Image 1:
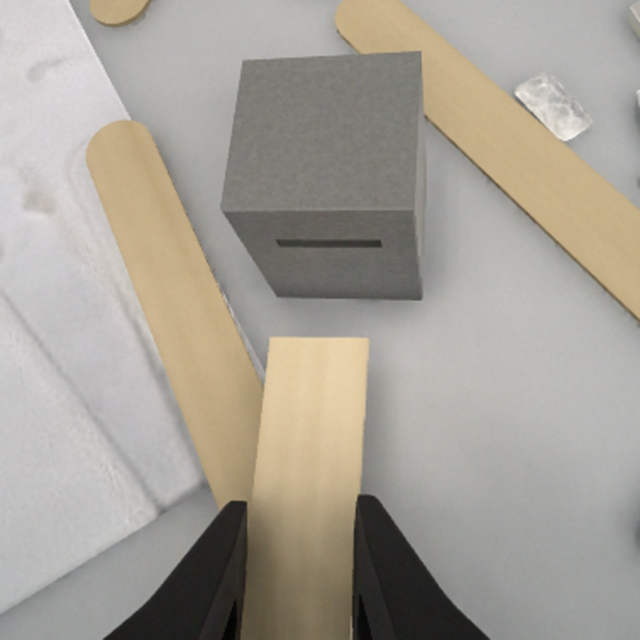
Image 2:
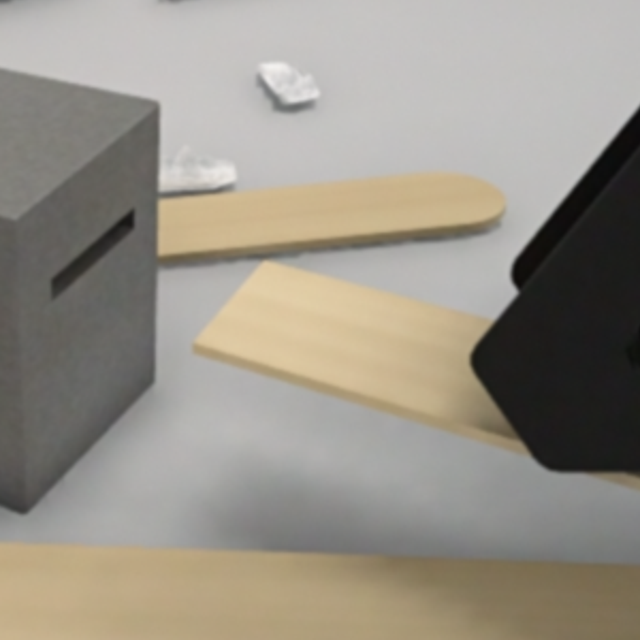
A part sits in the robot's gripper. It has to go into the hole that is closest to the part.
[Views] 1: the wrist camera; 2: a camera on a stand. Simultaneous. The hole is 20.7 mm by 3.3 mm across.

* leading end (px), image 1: [319, 338]
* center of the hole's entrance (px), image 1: [328, 243]
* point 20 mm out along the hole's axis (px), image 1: [320, 341]
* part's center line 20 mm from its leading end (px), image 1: [309, 445]
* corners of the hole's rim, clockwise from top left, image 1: [275, 239], [380, 240], [382, 247], [279, 247]
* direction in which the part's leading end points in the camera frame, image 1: [0.08, -0.94, 0.34]
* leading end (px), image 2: [229, 305]
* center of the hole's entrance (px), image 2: [94, 253]
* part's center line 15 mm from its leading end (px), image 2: [350, 339]
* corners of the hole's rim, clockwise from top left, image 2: [51, 279], [134, 206], [134, 228], [51, 302]
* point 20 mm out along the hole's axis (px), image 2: [240, 293]
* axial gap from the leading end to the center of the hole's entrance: 18.9 mm
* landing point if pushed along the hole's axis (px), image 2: [92, 266]
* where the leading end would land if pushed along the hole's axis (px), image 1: [327, 247]

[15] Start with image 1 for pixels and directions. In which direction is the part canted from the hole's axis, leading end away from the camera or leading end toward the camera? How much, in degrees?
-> 0°

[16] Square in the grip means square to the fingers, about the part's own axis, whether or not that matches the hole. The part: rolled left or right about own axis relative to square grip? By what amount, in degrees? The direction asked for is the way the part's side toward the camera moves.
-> left, 15°

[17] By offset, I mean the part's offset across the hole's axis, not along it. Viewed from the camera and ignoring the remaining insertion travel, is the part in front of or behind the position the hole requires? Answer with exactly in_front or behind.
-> behind

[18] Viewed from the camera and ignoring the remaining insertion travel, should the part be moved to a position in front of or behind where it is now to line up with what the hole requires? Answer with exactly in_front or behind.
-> in_front

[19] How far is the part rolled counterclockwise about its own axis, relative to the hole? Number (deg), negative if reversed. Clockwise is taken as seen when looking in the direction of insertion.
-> 4

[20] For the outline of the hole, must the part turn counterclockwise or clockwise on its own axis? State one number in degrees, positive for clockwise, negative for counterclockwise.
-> 4
